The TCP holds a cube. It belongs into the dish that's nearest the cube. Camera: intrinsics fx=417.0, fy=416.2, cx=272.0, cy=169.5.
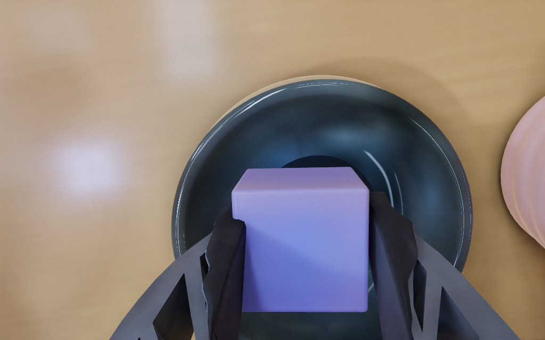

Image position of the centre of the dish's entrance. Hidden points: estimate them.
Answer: (321, 235)

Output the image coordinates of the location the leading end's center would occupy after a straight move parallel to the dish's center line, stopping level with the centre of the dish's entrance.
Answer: (298, 207)

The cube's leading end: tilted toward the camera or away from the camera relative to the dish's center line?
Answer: away

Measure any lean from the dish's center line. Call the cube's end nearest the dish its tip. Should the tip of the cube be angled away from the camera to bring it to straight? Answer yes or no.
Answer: no

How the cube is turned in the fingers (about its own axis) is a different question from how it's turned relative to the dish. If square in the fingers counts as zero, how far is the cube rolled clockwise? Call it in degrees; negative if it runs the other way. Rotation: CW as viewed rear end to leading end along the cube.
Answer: 0

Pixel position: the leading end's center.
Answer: (299, 216)

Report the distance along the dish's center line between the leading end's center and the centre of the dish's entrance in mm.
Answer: 9.2 mm

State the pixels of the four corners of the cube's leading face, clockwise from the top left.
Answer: (246, 168), (352, 166), (351, 264), (249, 264)

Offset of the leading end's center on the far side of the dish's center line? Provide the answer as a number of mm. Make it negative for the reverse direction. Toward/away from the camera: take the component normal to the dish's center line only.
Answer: -10.1

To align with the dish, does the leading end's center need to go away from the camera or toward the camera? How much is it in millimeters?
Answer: 10.1 mm away

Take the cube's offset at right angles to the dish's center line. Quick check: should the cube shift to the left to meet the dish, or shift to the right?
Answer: It should shift to the right.

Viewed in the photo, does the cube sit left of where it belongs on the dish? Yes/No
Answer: Yes

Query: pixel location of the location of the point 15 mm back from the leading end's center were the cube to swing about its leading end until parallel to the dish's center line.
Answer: (301, 236)
